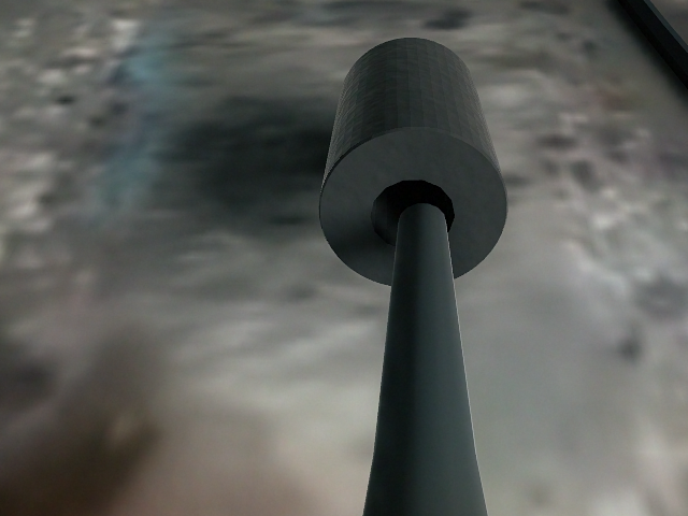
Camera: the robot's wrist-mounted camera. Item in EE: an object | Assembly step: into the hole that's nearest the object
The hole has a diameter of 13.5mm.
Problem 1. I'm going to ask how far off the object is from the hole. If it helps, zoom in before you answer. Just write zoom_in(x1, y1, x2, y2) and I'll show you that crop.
zoom_in(320, 90, 620, 390)
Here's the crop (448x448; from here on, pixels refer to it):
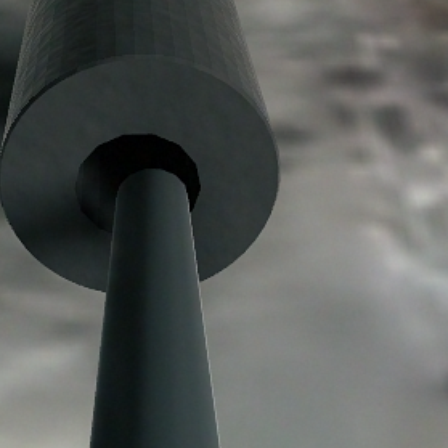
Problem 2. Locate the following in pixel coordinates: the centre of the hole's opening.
(137, 188)
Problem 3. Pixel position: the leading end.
(151, 197)
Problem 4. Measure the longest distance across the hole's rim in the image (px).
125 px
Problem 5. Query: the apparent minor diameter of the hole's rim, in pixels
104 px
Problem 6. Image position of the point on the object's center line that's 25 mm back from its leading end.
(154, 371)
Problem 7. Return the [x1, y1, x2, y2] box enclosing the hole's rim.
[74, 134, 200, 237]
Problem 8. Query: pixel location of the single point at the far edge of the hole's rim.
(140, 238)
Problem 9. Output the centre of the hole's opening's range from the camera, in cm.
9.8 cm
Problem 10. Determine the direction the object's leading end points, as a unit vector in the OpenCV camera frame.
[0.09, -0.64, 0.76]
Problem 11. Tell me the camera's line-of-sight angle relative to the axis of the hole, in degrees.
32.2°
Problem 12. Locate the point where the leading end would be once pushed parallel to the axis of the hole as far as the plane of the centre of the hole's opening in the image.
(151, 190)
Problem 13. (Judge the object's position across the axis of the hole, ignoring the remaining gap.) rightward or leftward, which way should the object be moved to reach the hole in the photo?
leftward
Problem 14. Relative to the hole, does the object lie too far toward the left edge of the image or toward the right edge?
It lies too far toward the right edge.
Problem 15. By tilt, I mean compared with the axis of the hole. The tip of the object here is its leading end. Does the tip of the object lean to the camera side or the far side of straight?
It leans to the camera side, by 3.5°.
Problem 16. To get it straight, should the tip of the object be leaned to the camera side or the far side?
Lean it 3.5° to the far side.
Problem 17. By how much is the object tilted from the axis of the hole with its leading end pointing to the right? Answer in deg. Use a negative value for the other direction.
1.8
